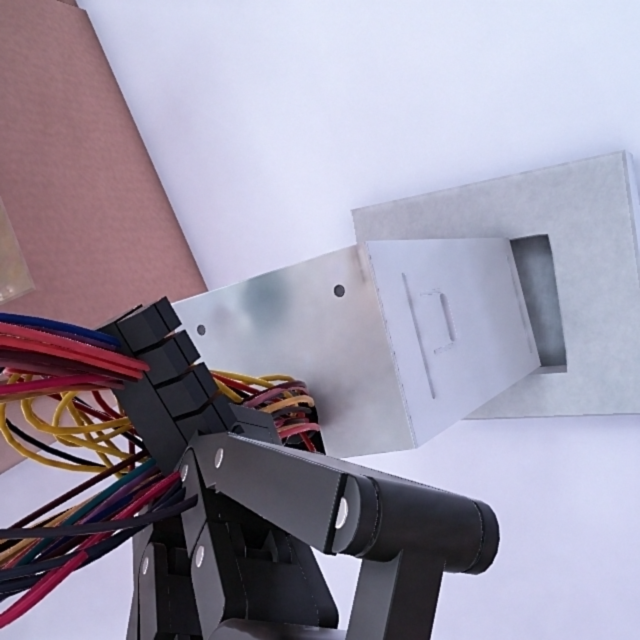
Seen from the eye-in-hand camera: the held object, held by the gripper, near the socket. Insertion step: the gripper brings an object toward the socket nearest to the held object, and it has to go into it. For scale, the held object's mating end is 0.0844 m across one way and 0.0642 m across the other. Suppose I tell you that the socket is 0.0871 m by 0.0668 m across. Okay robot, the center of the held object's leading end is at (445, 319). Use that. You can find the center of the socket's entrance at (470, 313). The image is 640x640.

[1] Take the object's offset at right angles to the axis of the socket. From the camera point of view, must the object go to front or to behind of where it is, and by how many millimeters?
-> To front, 13.2 mm
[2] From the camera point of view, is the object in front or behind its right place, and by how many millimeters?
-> Behind, 13.2 mm
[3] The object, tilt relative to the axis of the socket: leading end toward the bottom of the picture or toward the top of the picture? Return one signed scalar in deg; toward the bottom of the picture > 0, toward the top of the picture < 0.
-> 1
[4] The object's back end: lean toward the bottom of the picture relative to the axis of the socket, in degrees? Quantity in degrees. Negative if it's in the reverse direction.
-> -1
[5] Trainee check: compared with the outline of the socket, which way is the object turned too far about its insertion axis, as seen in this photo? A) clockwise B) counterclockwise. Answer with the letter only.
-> B
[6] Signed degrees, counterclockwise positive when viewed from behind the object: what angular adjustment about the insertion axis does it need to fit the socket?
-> -6
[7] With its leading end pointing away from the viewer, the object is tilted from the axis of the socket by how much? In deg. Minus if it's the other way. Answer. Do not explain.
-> 0
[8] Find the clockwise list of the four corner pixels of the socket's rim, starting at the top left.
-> (383, 260), (549, 232), (568, 372), (402, 383)
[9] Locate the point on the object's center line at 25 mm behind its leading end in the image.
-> (426, 325)
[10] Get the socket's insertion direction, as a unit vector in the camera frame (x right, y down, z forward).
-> [0.51, -0.12, 0.85]
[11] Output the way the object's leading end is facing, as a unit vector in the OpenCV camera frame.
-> [0.52, -0.11, 0.85]
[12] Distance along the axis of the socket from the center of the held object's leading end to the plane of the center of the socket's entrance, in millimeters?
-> 1.2 mm
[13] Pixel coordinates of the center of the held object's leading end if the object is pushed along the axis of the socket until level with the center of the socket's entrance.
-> (446, 319)
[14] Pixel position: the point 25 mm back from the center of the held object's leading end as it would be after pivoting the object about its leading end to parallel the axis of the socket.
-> (427, 326)
